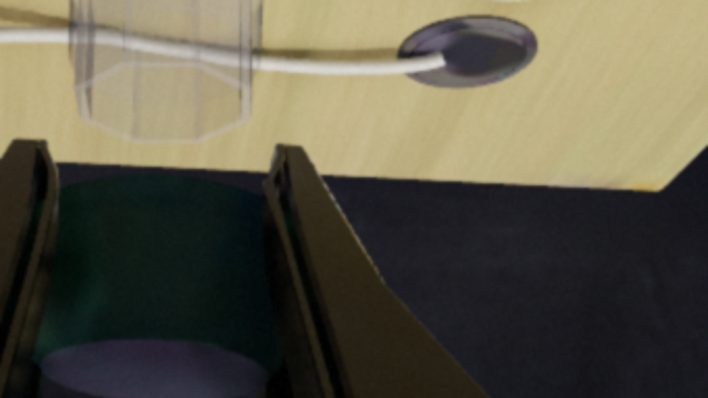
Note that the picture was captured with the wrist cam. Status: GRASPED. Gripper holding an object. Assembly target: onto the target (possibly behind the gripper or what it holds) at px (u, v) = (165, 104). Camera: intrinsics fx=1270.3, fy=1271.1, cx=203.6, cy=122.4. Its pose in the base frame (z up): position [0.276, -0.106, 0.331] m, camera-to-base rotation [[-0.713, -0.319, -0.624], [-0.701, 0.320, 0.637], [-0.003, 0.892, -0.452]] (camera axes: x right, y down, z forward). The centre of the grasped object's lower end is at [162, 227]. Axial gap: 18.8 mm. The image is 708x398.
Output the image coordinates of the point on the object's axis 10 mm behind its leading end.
[158, 303]
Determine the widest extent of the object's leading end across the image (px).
256 px
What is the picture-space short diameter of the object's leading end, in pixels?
97 px
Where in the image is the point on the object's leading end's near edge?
[163, 174]
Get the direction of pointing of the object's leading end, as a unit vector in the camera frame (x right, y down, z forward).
[0.04, -0.89, 0.45]
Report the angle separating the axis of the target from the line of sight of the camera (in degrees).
62°
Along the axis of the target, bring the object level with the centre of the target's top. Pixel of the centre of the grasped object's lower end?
[165, 94]
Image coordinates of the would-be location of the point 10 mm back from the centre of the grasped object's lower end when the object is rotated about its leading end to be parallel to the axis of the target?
[161, 303]
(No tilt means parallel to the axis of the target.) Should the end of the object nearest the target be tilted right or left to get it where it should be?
left
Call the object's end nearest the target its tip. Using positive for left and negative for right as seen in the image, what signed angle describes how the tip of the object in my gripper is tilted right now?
-2°
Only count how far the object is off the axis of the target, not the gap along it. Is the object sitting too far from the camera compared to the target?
No
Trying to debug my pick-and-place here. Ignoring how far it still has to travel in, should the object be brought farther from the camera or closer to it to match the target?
Farther
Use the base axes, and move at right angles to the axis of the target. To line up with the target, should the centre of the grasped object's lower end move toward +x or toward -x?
-x
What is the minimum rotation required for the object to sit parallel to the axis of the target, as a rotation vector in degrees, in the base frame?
[1, -1, 0]
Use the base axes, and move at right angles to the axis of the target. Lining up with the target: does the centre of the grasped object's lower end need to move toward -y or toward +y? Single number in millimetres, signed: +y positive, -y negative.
+2
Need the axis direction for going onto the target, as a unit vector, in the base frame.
[0.00, 0.00, -1.00]
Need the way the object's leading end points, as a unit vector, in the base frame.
[-0.03, -0.02, -1.00]
